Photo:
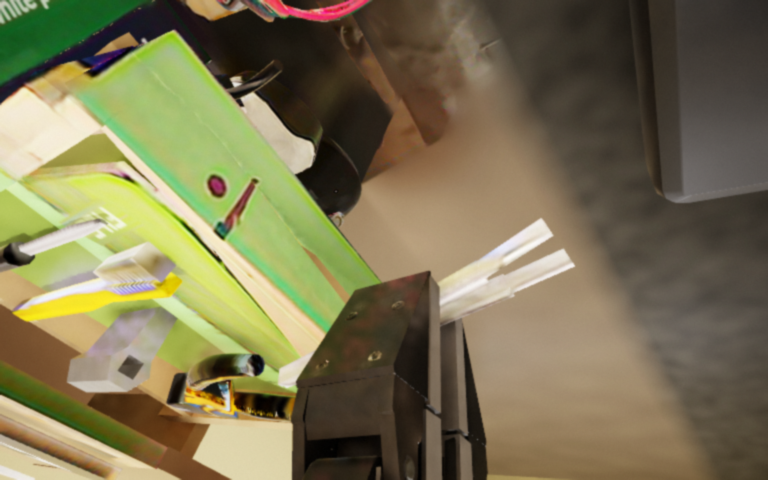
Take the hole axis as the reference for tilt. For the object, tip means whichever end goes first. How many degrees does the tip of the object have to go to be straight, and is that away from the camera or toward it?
9°, away from the camera

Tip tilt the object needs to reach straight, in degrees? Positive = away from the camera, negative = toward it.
+9°

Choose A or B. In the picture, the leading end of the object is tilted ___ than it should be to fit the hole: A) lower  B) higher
A

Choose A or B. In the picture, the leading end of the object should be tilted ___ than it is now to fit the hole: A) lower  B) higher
B

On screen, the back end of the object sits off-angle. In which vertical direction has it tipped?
Up

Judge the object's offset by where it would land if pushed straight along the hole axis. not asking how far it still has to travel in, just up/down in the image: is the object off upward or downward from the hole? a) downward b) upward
a
